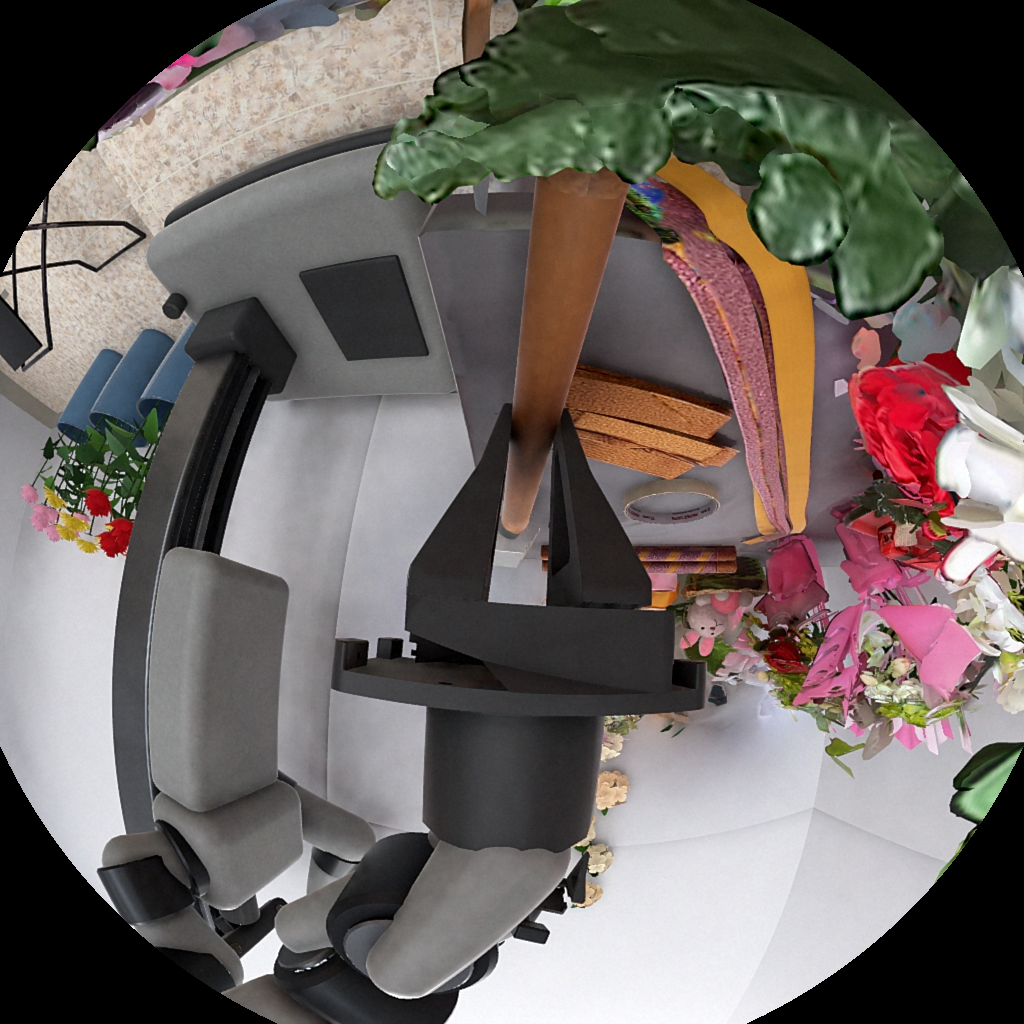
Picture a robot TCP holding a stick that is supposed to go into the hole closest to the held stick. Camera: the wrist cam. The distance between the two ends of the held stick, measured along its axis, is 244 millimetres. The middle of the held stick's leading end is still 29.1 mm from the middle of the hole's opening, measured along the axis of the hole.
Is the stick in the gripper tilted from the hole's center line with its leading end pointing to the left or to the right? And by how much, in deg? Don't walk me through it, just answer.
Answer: right, 1 deg
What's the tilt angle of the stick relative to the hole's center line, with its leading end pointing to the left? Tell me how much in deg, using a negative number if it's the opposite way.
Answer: -1
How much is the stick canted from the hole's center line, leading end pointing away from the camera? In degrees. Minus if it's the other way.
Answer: 0
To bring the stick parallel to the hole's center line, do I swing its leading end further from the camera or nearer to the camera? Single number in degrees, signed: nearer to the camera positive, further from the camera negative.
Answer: 0
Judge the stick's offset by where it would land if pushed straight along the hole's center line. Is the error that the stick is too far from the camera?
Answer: No
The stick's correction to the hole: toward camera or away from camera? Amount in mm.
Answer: Away from camera, 3.8 mm.
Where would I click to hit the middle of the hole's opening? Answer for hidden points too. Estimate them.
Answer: (509, 525)
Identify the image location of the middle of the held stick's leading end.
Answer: (515, 520)
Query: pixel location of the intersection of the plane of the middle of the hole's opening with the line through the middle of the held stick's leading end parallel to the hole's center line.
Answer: (511, 531)
